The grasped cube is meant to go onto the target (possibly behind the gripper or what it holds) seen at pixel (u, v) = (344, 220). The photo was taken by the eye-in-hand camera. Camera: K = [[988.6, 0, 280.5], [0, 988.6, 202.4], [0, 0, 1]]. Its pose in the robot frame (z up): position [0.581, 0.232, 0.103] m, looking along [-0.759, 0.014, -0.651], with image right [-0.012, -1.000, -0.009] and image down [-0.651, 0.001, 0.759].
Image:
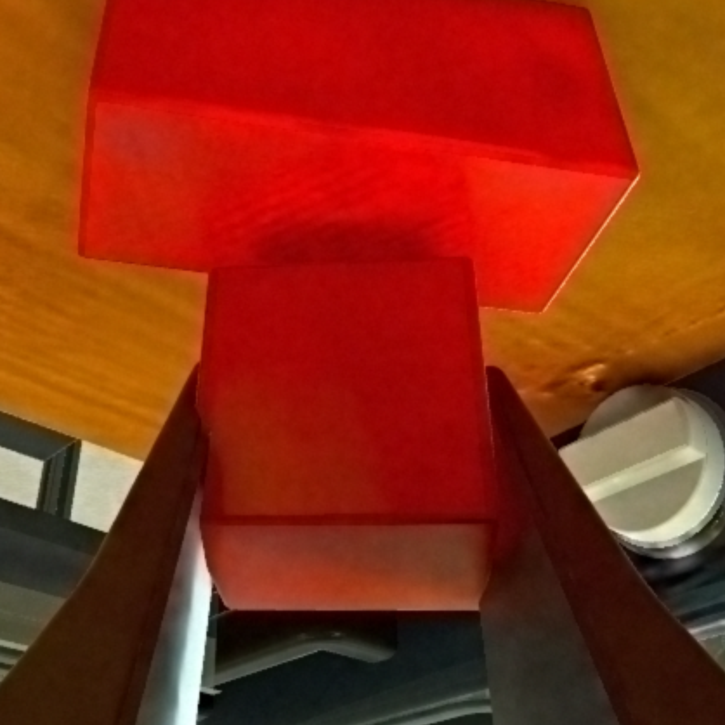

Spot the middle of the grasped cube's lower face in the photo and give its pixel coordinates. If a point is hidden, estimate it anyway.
(346, 325)
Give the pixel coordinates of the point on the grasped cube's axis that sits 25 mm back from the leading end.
(348, 529)
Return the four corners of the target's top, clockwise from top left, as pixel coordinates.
(85, 90), (647, 173), (543, 319), (74, 261)
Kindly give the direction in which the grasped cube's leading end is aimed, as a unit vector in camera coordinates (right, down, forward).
[0.03, -0.79, 0.61]
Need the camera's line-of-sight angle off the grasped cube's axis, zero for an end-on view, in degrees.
59.6°
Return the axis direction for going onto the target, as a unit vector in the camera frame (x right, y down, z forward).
[0.01, -0.76, 0.65]
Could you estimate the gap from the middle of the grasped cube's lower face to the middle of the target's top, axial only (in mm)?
6.0 mm
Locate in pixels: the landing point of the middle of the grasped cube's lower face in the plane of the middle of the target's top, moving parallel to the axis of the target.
(344, 286)
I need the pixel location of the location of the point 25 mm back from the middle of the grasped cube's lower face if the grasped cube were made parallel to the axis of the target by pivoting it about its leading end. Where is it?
(354, 524)
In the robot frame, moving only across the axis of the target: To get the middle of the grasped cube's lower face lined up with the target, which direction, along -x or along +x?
+x
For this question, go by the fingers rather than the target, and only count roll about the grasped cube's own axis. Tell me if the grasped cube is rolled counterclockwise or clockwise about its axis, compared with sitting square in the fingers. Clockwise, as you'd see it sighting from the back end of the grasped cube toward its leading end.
Counterclockwise
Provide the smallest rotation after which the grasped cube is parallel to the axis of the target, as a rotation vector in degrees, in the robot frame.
[1, 3, 0]
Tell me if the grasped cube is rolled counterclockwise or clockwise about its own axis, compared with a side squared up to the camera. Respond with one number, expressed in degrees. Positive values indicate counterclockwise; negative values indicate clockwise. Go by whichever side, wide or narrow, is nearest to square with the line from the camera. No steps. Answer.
3.0
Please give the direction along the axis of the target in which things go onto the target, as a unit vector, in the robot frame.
[0.00, 0.00, -1.00]
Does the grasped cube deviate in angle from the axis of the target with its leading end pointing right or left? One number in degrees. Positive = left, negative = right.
-1.5
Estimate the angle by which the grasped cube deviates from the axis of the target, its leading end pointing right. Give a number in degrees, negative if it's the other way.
1.5
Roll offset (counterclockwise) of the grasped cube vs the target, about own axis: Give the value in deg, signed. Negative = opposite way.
17.4
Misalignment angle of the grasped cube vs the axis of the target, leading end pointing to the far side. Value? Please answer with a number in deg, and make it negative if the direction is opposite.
-3.1
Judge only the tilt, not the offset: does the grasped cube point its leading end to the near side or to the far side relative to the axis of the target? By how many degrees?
Near side, 3.1°
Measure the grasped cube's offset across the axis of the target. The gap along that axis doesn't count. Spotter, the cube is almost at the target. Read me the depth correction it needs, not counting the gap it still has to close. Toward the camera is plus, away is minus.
+13.0 mm
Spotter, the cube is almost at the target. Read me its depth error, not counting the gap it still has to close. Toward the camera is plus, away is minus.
-13.0 mm
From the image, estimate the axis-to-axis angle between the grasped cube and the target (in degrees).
3.4°
